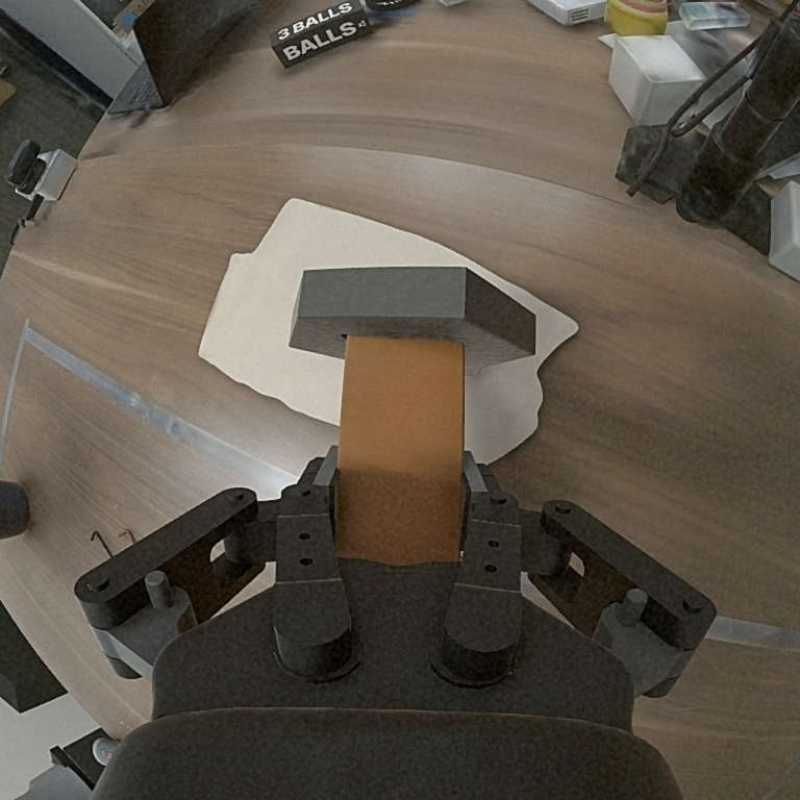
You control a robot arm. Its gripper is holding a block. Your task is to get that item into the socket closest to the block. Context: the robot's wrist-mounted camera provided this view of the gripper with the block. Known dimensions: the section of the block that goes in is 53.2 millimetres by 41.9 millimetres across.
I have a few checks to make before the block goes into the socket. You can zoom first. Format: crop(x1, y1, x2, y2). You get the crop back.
crop(180, 250, 550, 620)
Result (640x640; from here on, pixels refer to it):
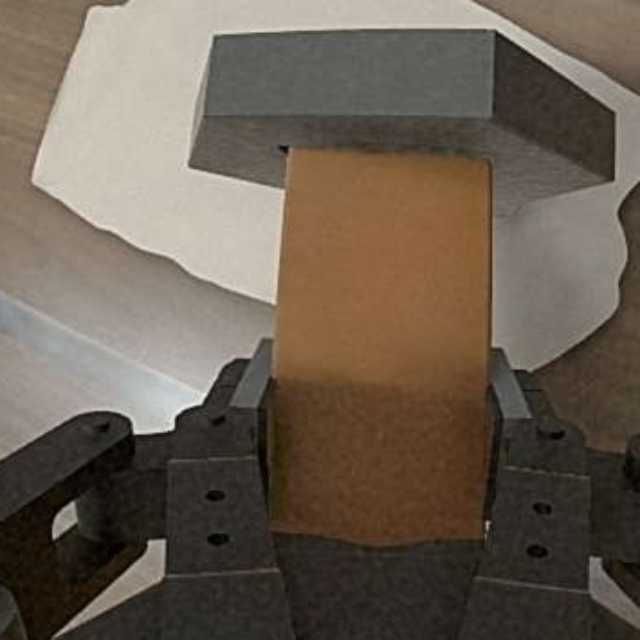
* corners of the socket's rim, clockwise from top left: [274, 145], [462, 149], [478, 195], [335, 189]

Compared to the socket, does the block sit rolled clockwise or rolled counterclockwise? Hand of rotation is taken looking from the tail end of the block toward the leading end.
clockwise

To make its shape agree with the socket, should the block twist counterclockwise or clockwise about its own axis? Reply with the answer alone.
counterclockwise

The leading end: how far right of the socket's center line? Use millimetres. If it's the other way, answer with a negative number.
0.2
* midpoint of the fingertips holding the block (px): [380, 393]

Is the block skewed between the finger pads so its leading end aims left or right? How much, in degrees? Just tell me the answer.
2 deg right
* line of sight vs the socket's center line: 78 deg
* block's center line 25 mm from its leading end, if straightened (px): [380, 296]
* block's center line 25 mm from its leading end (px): [380, 294]
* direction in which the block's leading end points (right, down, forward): [0.07, -0.97, 0.24]

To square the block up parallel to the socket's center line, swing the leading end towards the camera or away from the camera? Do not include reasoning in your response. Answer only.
towards

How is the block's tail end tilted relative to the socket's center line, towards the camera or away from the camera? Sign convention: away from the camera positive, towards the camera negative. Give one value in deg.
-9
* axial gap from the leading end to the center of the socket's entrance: 7.9 mm
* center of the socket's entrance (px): [388, 172]

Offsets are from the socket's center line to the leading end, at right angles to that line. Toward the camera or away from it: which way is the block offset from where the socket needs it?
Toward

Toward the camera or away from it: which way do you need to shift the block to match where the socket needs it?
Away
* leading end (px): [388, 191]
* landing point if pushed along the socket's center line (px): [390, 158]
